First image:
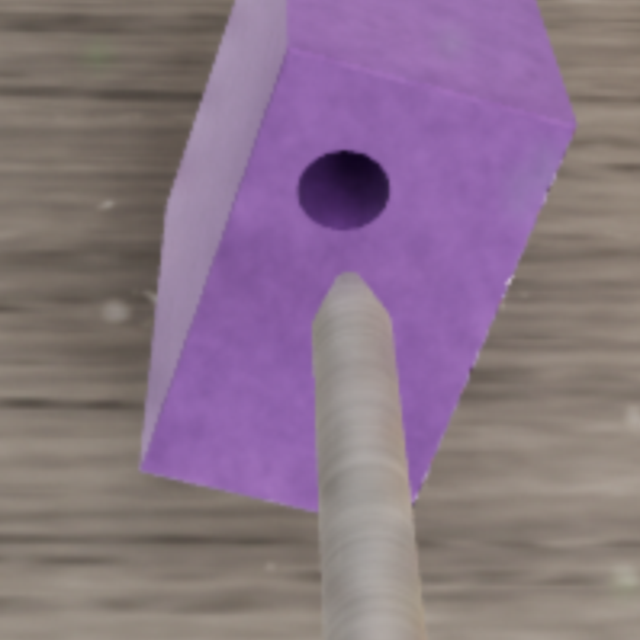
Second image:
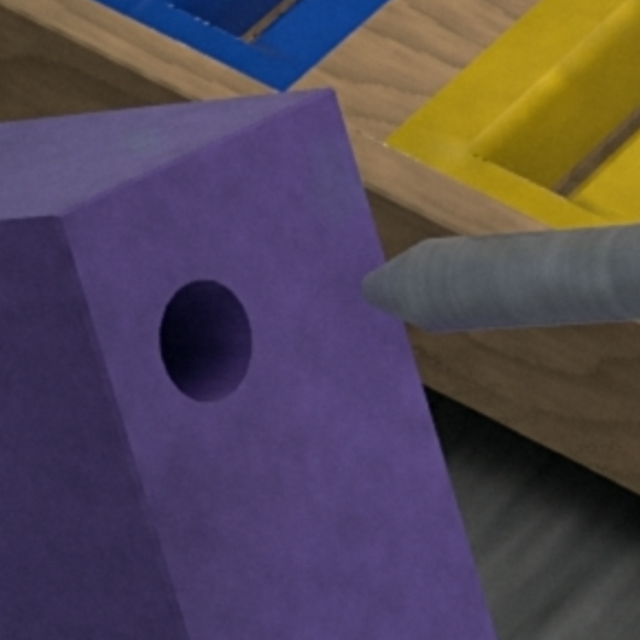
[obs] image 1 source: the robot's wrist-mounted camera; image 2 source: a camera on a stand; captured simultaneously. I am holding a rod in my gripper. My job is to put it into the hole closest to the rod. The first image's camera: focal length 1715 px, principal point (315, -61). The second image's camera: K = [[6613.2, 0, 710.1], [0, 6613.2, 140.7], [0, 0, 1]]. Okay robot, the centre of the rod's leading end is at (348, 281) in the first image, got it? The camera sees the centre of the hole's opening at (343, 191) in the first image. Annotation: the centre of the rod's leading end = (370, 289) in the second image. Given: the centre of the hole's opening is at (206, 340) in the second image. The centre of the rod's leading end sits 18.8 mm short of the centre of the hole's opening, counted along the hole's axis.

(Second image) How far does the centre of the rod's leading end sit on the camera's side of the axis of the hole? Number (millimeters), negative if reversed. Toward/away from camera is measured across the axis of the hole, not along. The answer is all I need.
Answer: 2.2

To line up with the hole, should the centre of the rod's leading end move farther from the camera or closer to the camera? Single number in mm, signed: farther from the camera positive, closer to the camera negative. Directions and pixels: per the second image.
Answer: 2.2

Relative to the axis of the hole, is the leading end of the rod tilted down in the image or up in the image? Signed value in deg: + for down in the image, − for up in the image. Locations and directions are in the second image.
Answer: 0
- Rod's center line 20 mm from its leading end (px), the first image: (361, 454)
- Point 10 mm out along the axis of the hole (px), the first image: (348, 254)
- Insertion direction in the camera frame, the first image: [-0.02, -0.39, 0.92]
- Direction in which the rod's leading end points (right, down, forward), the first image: [-0.03, -0.40, 0.92]
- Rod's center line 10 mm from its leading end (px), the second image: (477, 282)
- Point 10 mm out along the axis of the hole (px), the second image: (306, 333)
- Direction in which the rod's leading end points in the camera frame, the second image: [-0.72, 0.06, 0.69]
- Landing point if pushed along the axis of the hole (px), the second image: (178, 304)
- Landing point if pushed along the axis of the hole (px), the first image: (339, 158)
